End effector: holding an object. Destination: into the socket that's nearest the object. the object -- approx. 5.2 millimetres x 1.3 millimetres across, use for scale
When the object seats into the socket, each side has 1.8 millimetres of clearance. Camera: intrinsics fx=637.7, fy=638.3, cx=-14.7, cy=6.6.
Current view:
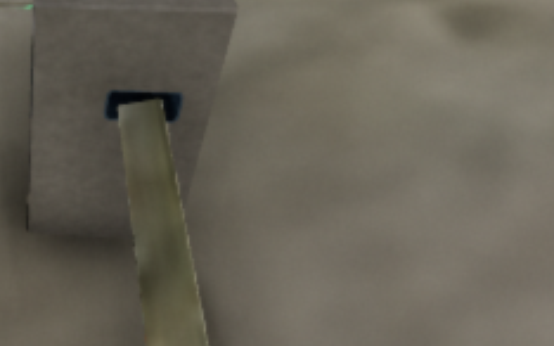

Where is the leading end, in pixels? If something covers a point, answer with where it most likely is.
[139, 105]
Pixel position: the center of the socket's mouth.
[143, 106]
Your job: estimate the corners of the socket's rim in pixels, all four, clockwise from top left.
[109, 91], [181, 93], [175, 121], [105, 118]
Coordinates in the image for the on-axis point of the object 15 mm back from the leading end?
[157, 221]
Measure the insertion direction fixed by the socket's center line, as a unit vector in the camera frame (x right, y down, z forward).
[0.08, -0.60, 0.80]
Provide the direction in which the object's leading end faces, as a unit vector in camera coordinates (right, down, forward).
[0.06, -0.66, 0.75]
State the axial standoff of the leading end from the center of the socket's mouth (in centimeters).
0.33
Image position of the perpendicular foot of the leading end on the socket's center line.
[146, 126]
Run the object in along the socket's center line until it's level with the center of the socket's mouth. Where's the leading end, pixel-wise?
[136, 85]
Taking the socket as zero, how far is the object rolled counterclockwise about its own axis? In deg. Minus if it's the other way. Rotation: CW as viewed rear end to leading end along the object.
18
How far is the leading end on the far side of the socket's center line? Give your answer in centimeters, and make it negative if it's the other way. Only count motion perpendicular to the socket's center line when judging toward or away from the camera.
-0.37
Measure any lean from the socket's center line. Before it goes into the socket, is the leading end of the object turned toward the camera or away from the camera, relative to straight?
toward
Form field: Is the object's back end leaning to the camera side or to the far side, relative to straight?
The back end leans 5° to the far side.
